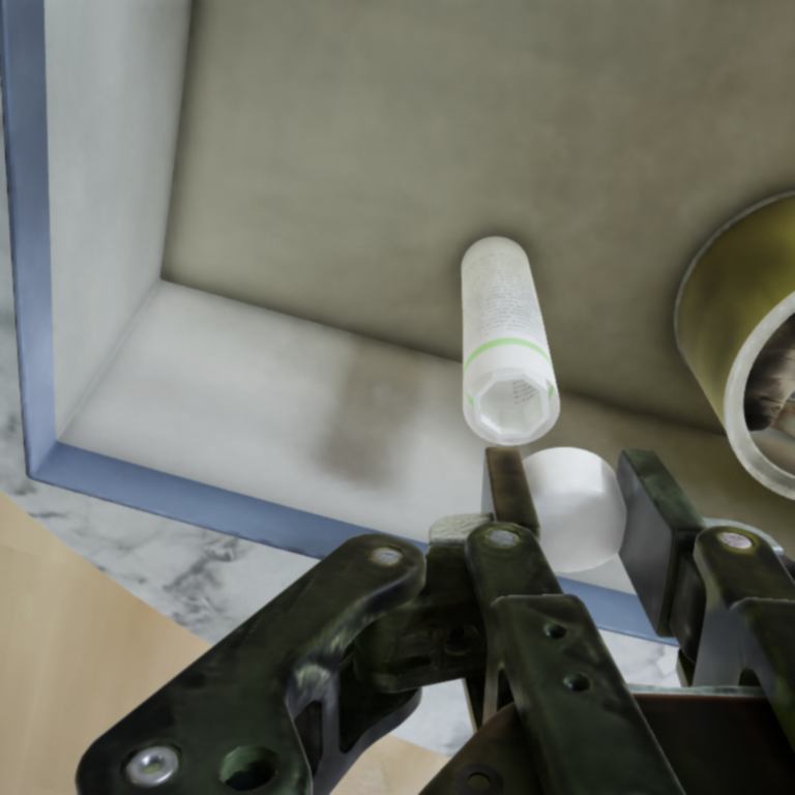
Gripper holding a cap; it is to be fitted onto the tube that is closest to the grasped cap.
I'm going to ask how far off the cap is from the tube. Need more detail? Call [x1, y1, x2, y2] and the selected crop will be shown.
[400, 350, 660, 610]
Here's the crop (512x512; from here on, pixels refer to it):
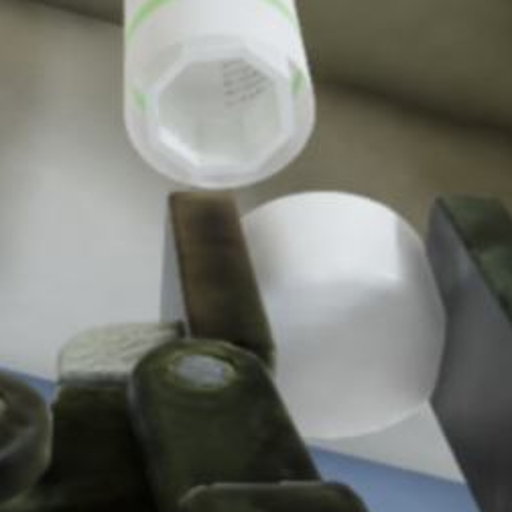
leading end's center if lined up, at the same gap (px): [235, 238]
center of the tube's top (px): [219, 113]
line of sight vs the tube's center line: 32 degrees
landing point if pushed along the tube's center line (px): [291, 150]
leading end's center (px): [317, 279]
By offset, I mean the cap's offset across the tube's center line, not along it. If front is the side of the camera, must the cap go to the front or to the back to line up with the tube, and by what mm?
To the front, 7.2 mm.
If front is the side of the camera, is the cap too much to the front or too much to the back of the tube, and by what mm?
Too much to the back, 7.2 mm.
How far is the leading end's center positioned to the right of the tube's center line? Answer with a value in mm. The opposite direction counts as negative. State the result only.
8.2
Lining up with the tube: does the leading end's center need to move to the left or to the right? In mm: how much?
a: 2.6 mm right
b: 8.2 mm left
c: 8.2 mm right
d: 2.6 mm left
b
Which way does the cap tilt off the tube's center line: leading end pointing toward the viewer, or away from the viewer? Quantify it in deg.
1 degree away
